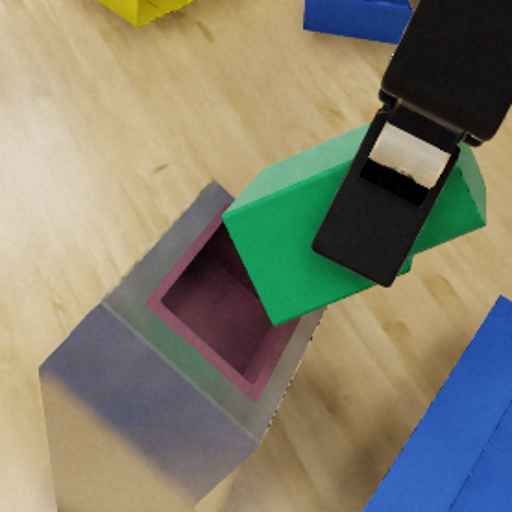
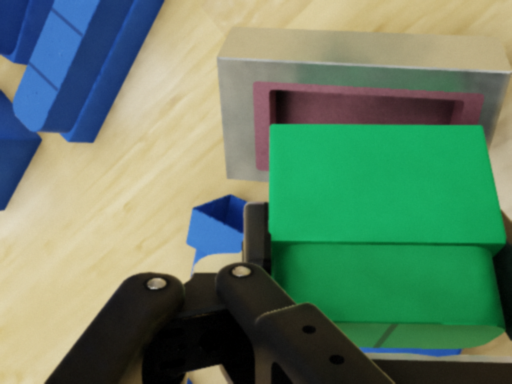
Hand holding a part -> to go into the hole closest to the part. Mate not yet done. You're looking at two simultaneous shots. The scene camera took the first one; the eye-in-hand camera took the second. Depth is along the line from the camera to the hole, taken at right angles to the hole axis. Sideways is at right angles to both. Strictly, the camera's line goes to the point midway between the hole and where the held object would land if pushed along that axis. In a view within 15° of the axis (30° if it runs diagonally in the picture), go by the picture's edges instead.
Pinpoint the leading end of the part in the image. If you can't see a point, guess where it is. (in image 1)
[268, 241]

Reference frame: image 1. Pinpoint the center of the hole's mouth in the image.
[240, 293]

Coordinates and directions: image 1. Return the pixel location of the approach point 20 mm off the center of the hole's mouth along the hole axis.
[286, 246]

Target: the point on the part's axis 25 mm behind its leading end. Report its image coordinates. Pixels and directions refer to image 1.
[351, 206]

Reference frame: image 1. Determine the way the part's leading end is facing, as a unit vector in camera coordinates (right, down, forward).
[-0.91, 0.38, 0.16]

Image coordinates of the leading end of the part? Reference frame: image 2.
[367, 152]

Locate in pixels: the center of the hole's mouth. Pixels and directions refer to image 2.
[360, 135]

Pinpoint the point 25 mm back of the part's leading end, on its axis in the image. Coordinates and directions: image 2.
[374, 223]

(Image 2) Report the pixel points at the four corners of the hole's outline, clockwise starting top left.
[269, 89], [465, 100], [446, 179], [270, 165]

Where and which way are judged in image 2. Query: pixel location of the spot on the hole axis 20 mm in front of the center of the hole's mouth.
[358, 169]

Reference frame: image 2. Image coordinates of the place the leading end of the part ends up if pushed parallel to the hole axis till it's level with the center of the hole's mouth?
[368, 125]

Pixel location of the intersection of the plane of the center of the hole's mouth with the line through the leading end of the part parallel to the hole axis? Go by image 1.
[230, 279]

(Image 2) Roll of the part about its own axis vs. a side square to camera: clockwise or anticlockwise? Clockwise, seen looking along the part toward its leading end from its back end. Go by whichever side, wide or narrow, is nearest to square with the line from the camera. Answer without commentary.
Clockwise

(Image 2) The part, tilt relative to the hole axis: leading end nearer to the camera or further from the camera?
Nearer

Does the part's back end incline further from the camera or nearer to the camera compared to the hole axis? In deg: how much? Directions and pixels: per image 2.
Further, 23°

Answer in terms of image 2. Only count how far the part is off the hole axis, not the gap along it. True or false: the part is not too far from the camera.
True

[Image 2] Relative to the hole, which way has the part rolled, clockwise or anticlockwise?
Clockwise

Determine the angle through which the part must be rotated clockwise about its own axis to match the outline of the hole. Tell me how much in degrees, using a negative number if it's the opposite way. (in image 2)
-3

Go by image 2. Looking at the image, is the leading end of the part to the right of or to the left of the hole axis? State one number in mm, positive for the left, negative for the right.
-2.7

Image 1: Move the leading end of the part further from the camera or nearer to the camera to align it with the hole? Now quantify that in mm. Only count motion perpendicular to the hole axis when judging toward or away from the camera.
Nearer, 2.1 mm

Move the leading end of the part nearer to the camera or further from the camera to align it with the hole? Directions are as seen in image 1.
Nearer
